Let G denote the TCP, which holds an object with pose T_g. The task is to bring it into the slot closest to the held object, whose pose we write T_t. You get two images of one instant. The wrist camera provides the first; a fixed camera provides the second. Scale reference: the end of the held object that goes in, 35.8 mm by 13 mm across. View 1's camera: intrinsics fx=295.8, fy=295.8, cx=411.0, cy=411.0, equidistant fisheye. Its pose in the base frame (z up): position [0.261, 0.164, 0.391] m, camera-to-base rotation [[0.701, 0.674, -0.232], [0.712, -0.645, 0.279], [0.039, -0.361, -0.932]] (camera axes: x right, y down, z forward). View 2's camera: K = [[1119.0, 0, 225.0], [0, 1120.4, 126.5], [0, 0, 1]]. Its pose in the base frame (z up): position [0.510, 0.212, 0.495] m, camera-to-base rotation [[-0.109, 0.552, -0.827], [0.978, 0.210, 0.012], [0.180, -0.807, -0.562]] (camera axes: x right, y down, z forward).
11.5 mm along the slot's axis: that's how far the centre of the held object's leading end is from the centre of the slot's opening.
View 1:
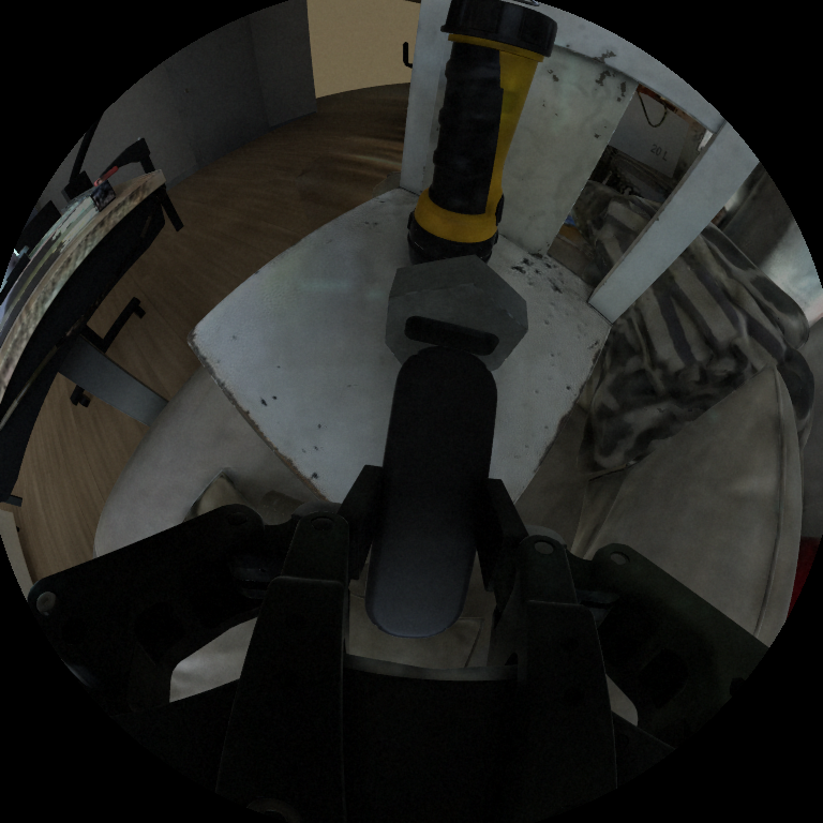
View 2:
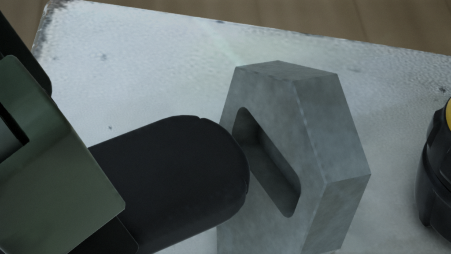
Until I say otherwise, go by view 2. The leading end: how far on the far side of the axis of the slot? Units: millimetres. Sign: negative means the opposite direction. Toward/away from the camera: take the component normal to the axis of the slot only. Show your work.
View 2: leading end at (237, 151), slot at (264, 161)
View 1: leading end at (451, 350), slot at (451, 336)
Let g be the gap along the axis, d the offset away from view 2's camera, and s the offset downward in view 2
s ≈ -4.7 mm
In view 2 it looks 7.5 mm out along the axis: 0.85 g + 0.52 d = 7.5
In view 1 it looks 0.6 mm across the axis (right is positive): -0.79 d + 0.61 s = 0.6
Solving: g = 11.5 mm, d = -4.4 mm
Final answer: -4.4
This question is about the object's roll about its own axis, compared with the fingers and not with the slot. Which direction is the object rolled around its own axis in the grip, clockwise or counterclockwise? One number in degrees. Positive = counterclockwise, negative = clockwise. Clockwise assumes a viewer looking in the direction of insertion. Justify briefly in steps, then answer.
Across its leading end, its midline runs from (222, 130) to (253, 172)
Square in the fingers, that would run from (222, 134) to (253, 168)
So it's rolled about 10° clockwise
Final answer: -10
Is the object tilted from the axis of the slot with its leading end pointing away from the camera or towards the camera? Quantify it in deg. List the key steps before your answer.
If it were straight, the object would be seen about 60° from end-on
It's seen about 68° from end-on
Its tail end leans 68 - 60 = 8° away from the camera, so its leading end points towards the camera
Final answer: towards, 8 deg
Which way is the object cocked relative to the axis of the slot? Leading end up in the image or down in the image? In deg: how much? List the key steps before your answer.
Leading end at (237, 151)
30 mm back along its center line: (150, 186)
If it were straight, that would be at (150, 168)
The difference has a component of 18.1 px down in the image
At about 3.4 px/mm, that's 18.1 / 3.4 = 5.3 mm
Its tail end leans asin(5.3 / 30) = 10° that way, so its leading end points up in the image
Final answer: up, 10 deg
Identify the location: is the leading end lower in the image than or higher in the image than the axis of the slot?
higher
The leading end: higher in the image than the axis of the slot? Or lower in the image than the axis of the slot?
higher
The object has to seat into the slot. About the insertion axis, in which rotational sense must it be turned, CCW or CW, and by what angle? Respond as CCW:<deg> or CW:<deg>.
CCW:3
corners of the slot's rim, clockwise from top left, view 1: (407, 313), (503, 336), (488, 357), (403, 338)
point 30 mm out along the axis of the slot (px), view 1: (443, 400)
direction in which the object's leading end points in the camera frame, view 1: [0.15, -0.98, 0.15]
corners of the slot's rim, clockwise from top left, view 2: (240, 100), (304, 184), (289, 224), (228, 140)
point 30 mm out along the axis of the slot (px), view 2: (181, 178)
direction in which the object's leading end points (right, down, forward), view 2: [0.86, -0.34, 0.37]
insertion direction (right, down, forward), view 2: [0.86, -0.15, 0.49]
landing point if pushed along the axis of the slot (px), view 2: (269, 145)
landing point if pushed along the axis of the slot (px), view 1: (454, 327)
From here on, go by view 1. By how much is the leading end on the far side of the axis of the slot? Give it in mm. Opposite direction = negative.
-6.4
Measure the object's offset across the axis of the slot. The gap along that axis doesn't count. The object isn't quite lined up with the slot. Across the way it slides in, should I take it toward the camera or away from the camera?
away
